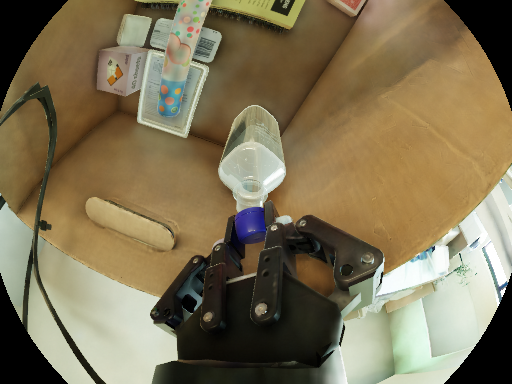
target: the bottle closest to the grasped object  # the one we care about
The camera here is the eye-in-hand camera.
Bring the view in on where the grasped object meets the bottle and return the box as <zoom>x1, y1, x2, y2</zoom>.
<zoom>200, 160, 300, 260</zoom>
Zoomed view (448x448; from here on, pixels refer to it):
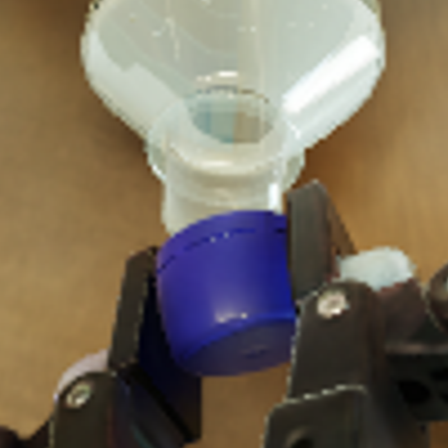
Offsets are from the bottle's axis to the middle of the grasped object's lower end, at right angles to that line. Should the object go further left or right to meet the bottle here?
left
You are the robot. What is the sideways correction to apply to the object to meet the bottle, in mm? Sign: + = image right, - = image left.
-2 mm
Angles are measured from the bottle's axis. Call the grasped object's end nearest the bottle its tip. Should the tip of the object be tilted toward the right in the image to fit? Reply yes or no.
yes
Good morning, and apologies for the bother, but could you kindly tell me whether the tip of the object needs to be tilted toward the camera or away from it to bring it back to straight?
Away
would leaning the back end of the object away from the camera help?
no
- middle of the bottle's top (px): (221, 220)
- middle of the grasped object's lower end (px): (228, 246)
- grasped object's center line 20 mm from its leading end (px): (252, 342)
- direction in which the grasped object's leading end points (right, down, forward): [-0.23, -0.81, 0.53]
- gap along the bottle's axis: 0.006 m
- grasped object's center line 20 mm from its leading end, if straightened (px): (223, 335)
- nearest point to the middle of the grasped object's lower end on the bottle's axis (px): (219, 245)
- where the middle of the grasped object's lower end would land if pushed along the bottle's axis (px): (229, 221)
